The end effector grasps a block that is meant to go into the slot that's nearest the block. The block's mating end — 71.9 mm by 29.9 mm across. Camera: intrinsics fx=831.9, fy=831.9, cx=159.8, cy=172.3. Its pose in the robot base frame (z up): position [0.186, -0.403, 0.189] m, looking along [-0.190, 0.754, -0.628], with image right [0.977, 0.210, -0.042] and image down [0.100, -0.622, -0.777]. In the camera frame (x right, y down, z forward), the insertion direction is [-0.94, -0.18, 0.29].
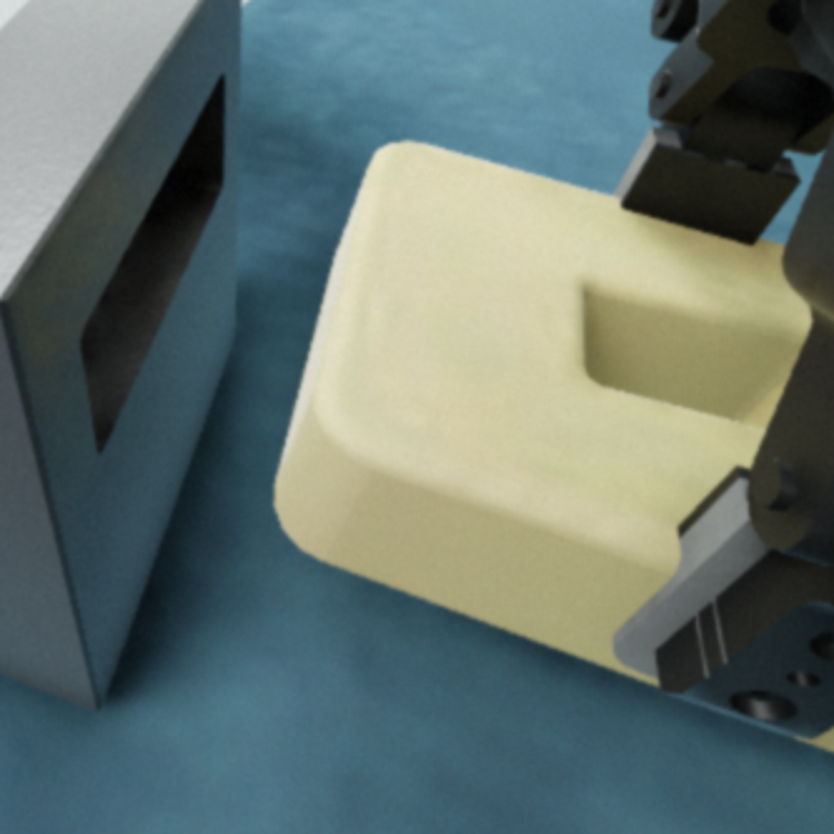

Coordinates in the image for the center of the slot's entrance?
[168, 243]
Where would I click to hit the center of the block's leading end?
[326, 308]
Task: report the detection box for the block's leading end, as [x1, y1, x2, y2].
[265, 139, 377, 515]
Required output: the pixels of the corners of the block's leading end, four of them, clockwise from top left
[377, 139], [311, 405], [265, 515], [336, 248]
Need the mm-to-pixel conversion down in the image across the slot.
5.5
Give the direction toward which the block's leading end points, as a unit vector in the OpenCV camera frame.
[-0.94, -0.30, 0.18]
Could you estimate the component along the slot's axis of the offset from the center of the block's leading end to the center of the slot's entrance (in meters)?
0.030
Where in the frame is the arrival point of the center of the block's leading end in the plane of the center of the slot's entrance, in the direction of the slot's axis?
[160, 271]
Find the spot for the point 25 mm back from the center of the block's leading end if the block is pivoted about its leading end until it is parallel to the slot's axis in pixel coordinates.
[481, 344]
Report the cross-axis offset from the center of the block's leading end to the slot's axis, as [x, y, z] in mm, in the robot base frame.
[0.6, 4.8, 2.5]
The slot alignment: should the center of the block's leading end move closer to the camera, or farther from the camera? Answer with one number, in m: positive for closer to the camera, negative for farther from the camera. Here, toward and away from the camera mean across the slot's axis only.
-0.001
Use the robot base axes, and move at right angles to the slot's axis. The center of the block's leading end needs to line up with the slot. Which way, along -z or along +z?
+z
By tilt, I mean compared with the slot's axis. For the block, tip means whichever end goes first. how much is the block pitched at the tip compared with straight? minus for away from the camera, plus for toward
+7°
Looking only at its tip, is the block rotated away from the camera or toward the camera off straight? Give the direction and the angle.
Toward the camera, 7°
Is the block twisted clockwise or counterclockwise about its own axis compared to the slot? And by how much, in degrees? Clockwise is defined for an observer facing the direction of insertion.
2° clockwise
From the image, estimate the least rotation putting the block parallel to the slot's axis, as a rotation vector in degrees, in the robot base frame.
[-1, -9, 0]
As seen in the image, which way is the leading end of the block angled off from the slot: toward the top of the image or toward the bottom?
top
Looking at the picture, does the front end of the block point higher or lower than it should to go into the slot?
higher
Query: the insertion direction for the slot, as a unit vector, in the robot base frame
[-0.99, 0.13, 0.00]
